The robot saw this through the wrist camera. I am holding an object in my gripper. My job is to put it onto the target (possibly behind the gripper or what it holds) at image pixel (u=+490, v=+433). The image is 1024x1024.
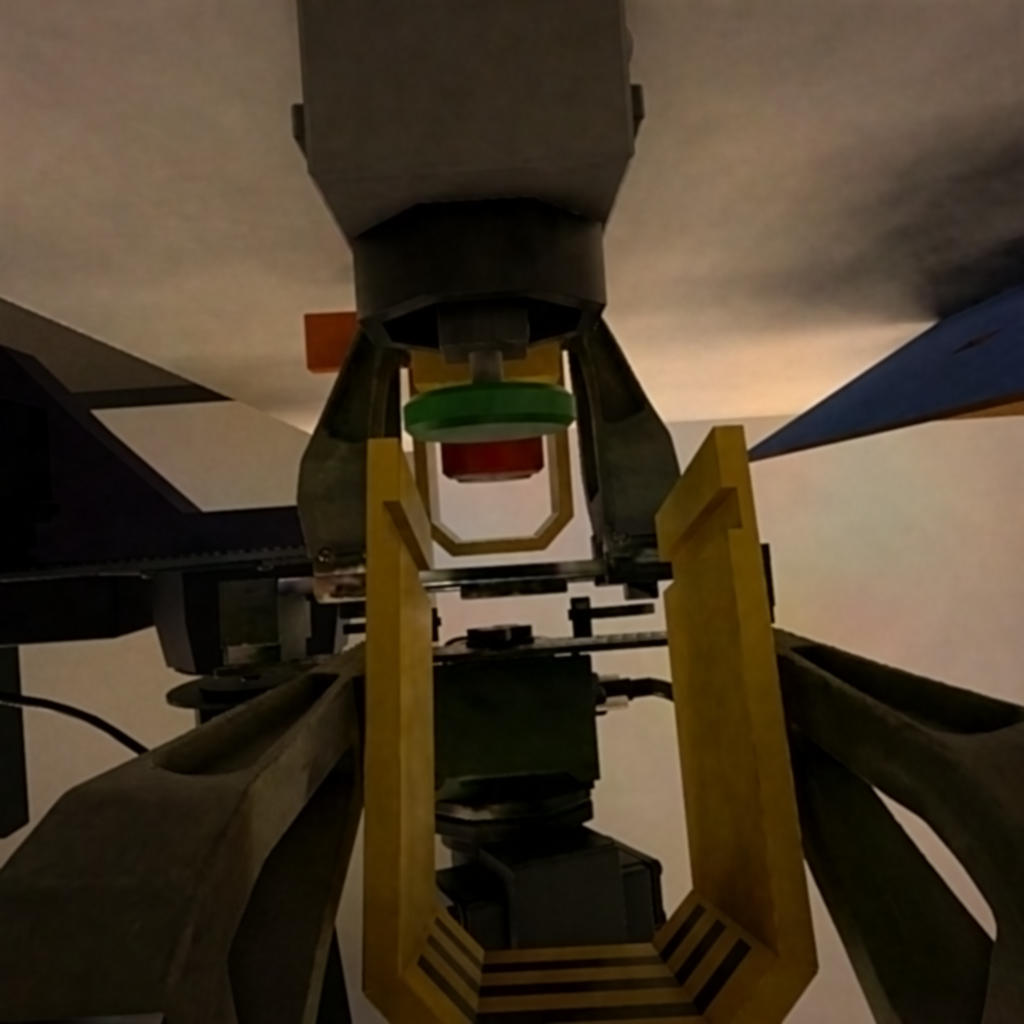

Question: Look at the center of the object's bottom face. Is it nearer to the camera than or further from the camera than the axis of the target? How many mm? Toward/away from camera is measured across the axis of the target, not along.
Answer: 0 mm
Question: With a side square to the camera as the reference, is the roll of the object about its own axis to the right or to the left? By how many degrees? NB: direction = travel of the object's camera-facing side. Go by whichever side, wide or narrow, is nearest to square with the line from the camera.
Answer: Right, 4°
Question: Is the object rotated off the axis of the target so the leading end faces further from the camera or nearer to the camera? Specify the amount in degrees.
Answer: Further, 16°
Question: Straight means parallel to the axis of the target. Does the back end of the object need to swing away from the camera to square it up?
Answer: Yes
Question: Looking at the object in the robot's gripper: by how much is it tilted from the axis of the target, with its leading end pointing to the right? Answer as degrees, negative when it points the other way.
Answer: 1
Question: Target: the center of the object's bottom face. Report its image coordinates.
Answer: (548, 482)
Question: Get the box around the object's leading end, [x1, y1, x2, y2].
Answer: [367, 423, 744, 525]
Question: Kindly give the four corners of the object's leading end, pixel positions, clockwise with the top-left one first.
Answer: (367, 438), (744, 423), (677, 514), (407, 525)
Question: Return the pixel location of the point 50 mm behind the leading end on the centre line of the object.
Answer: (565, 764)
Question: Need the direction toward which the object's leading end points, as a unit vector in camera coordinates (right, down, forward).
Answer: [-0.04, -0.96, 0.29]
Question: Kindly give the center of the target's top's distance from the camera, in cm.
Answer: 14.6 cm
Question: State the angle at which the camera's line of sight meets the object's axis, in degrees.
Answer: 71°
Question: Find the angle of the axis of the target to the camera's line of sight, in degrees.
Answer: 84°
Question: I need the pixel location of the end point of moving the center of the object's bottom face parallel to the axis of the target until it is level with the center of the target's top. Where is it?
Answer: (544, 429)
